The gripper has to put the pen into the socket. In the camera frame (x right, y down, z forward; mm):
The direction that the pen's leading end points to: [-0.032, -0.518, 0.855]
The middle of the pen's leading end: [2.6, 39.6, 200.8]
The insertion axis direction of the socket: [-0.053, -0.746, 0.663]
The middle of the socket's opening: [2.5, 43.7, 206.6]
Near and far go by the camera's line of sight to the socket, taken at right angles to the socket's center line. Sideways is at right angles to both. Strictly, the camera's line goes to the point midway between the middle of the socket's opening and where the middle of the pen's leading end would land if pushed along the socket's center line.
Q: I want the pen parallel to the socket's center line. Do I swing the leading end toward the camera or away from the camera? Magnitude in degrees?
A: toward, 17 deg

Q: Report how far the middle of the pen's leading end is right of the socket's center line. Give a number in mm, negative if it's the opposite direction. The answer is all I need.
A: +0.4

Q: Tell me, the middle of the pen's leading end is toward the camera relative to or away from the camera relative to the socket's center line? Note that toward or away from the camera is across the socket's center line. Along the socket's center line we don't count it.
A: toward

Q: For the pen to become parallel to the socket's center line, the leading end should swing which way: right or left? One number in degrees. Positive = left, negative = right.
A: 0
